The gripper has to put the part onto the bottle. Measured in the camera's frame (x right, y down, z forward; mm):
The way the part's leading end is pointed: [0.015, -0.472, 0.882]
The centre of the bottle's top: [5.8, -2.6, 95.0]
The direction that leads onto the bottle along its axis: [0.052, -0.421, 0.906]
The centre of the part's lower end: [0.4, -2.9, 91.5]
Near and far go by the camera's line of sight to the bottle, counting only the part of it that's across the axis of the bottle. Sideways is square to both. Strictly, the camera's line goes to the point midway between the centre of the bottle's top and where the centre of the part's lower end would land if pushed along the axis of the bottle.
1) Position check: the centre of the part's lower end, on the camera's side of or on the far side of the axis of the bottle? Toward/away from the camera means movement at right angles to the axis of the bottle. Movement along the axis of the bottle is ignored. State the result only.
camera's side

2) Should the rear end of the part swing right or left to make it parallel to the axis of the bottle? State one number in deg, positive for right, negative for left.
-2

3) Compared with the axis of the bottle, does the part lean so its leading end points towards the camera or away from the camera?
towards

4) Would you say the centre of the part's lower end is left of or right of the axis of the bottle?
left
